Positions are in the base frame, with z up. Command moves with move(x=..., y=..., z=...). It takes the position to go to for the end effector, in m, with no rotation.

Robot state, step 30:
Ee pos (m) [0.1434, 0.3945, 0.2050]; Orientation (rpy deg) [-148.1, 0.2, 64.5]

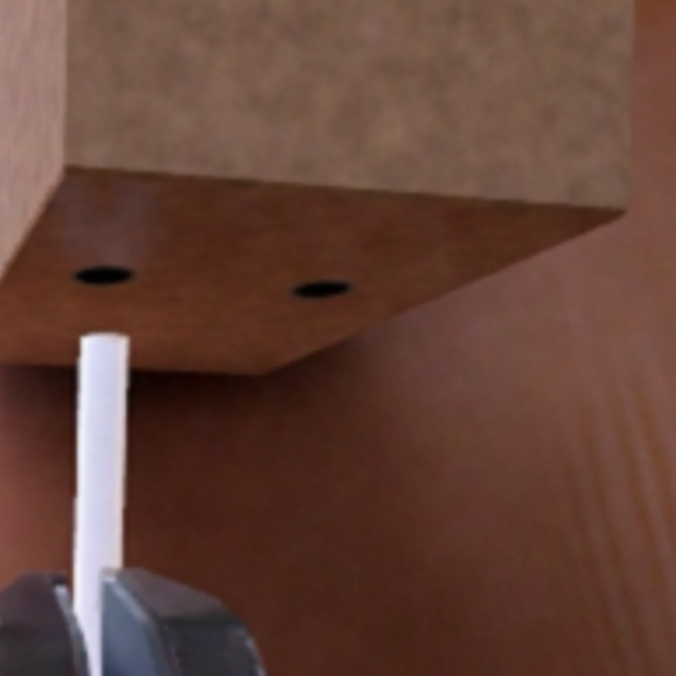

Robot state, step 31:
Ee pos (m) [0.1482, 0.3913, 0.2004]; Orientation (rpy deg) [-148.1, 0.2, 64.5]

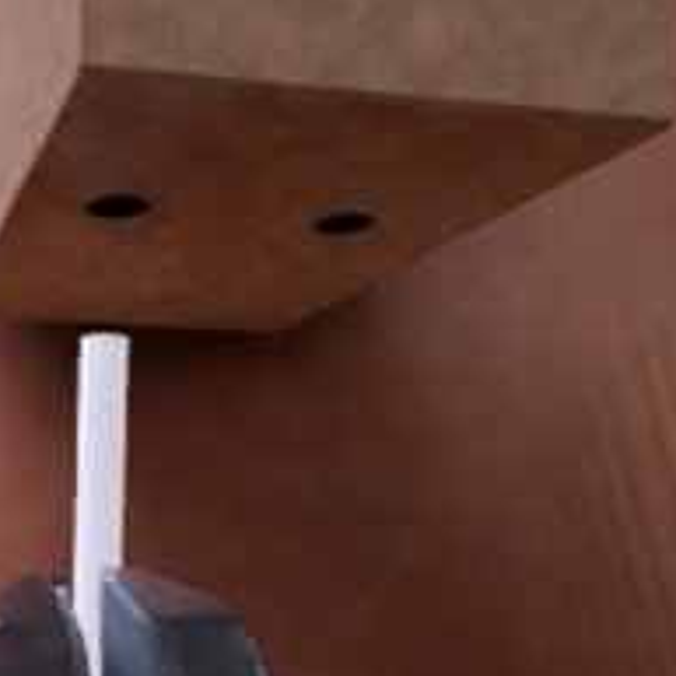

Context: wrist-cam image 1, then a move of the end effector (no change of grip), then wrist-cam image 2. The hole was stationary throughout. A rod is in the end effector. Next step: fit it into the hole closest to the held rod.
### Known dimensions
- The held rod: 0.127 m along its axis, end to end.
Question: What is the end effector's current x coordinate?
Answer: 0.1482 m
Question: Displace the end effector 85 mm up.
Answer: move(x=0.1482, y=0.3913, z=0.2854)
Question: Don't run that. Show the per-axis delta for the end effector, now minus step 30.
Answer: [0.0048, -0.0032, -0.0046]
